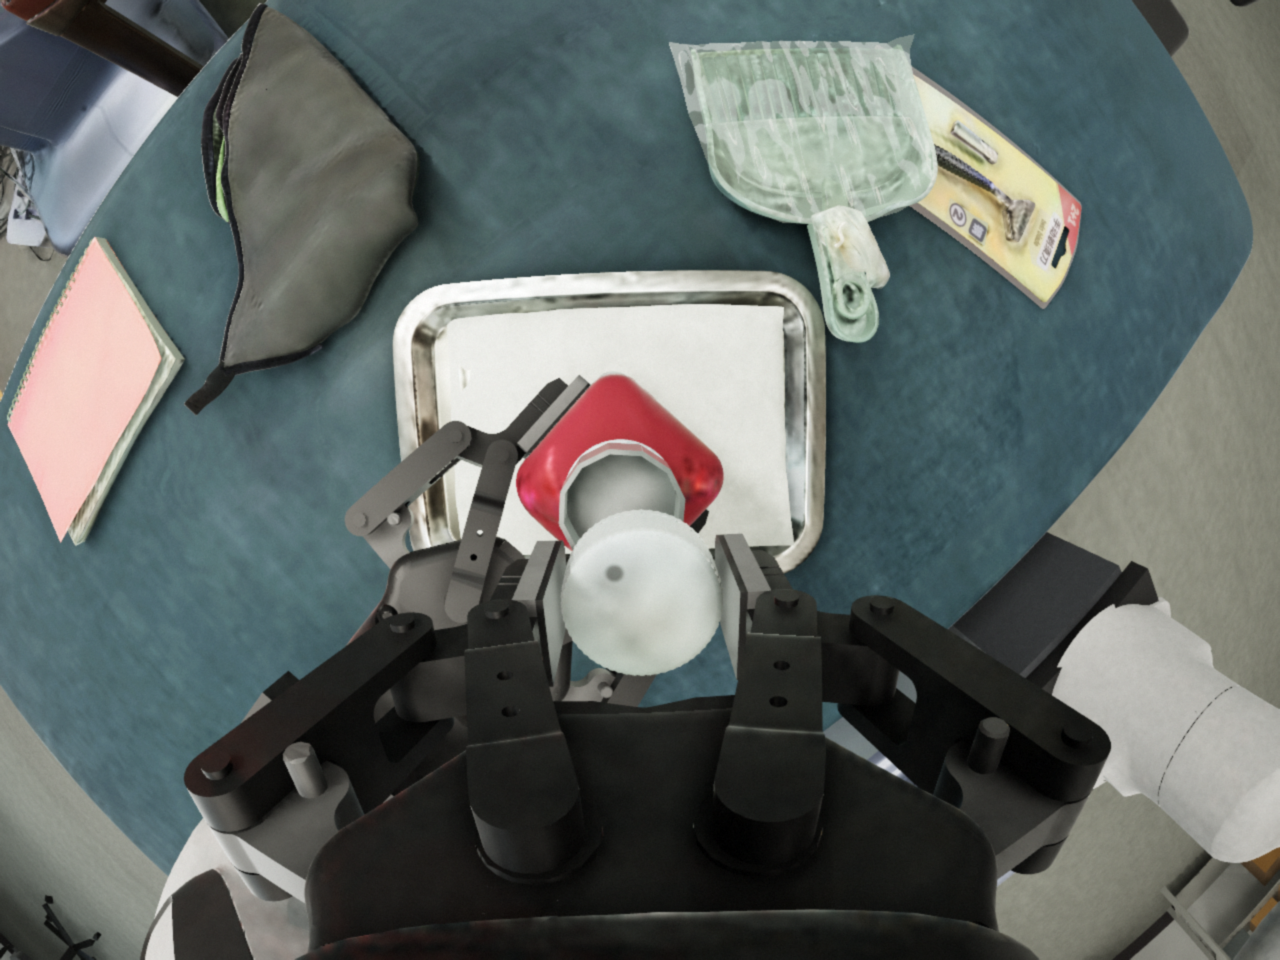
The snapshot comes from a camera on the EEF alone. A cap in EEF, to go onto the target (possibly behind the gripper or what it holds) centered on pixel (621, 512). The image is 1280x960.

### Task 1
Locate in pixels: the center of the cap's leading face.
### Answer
(640, 580)
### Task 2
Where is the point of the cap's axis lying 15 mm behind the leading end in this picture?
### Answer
(642, 603)
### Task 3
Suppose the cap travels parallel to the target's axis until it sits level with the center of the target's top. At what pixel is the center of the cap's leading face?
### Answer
(639, 573)
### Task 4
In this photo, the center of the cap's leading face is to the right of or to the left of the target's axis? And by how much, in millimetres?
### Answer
right, 3.7 mm
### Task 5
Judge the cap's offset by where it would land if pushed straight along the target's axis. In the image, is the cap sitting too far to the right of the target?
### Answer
Yes
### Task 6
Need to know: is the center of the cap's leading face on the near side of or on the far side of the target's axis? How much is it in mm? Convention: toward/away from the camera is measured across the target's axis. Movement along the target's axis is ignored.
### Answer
far side, 18.4 mm
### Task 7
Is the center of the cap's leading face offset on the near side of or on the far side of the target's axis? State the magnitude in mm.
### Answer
far side, 18.4 mm
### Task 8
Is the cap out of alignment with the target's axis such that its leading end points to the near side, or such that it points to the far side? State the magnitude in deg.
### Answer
near side, 1°
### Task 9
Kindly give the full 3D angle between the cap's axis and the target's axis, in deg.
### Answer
1°
